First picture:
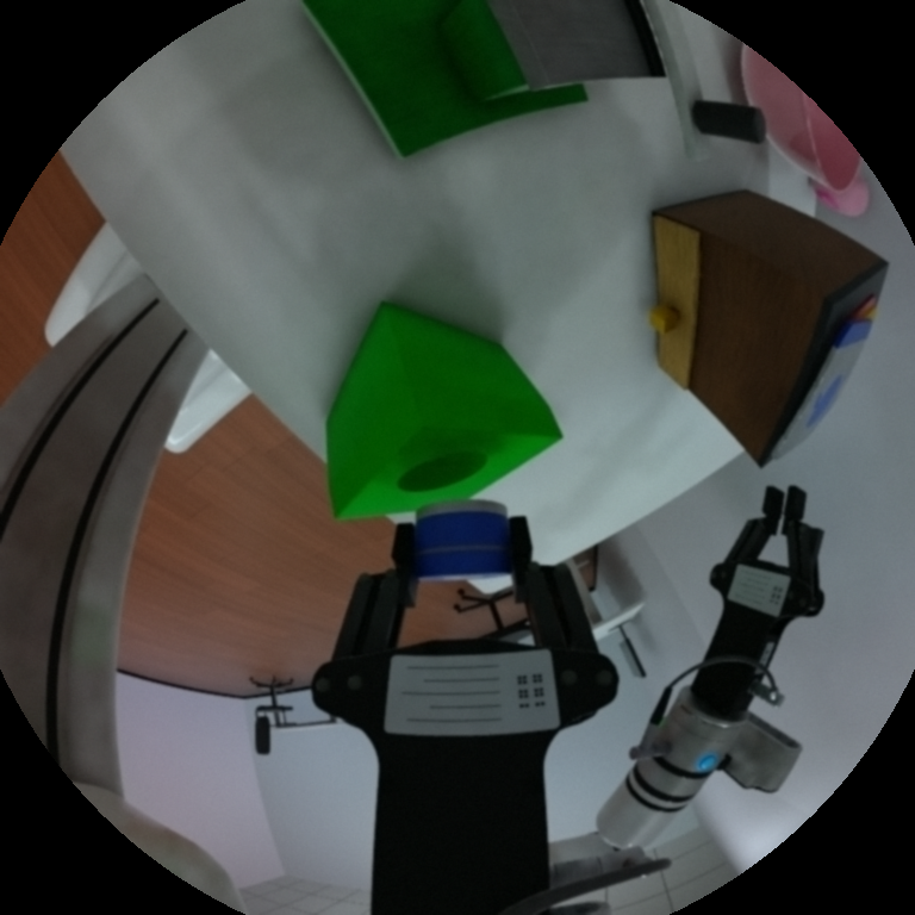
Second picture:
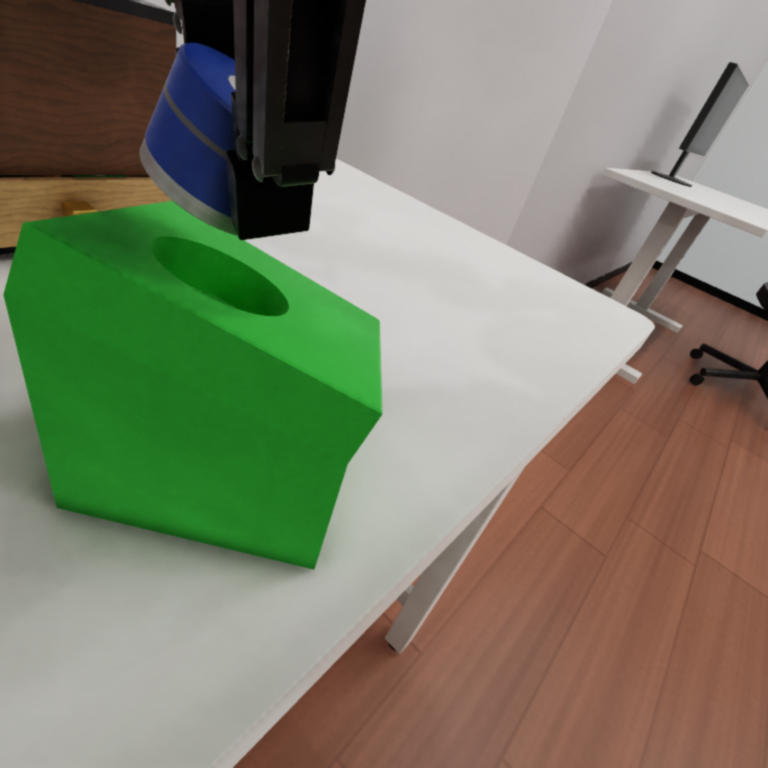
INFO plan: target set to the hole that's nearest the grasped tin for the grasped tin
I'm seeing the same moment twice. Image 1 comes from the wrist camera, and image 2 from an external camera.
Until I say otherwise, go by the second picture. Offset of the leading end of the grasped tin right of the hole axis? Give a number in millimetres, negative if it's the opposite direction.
-12.3
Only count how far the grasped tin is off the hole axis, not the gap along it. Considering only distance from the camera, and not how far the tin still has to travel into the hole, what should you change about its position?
Move it farther from the camera
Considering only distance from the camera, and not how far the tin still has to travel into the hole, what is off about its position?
It is too close to the camera
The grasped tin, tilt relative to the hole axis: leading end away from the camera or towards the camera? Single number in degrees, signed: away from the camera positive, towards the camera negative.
14
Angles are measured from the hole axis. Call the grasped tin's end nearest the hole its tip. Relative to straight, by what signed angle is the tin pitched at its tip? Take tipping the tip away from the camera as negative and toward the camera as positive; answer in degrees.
-14°
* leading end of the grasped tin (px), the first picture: (461, 511)
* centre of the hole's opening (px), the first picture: (442, 473)
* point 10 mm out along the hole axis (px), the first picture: (449, 493)
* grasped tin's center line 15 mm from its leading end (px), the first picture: (463, 547)
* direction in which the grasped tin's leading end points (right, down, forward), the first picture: [-0.04, -0.92, 0.39]
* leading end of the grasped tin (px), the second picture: (212, 189)
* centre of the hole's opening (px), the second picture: (224, 275)
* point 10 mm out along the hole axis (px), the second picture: (238, 247)
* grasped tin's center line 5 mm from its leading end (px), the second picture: (220, 174)
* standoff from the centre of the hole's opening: 22.3 mm
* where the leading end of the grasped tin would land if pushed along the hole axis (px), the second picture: (182, 260)
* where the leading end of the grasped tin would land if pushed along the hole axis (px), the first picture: (445, 463)
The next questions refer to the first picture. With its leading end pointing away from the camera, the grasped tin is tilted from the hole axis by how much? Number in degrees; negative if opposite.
3
